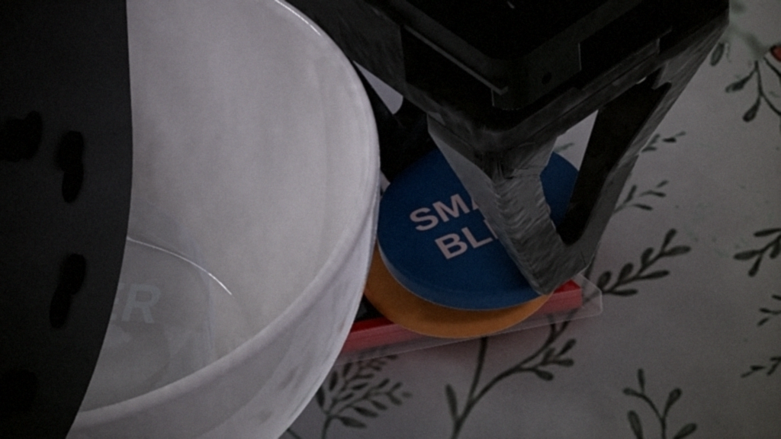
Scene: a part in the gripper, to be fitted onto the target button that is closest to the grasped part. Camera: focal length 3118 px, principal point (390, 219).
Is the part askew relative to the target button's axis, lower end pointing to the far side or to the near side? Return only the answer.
Near side

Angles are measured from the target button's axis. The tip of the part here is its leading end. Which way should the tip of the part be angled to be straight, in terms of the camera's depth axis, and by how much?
Away from the camera, 2°

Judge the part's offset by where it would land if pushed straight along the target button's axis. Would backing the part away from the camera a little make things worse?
No

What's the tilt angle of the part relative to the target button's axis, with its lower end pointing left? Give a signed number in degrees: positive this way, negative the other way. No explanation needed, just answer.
-1

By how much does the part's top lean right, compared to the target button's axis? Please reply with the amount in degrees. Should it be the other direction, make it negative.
-1
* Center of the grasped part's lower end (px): (486, 230)
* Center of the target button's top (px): (459, 242)
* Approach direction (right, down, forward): [0.08, 0.67, 0.74]
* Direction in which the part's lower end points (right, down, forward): [0.11, 0.69, 0.72]
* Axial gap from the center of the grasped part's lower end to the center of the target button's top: 18.3 mm
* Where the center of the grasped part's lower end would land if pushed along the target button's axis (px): (491, 284)
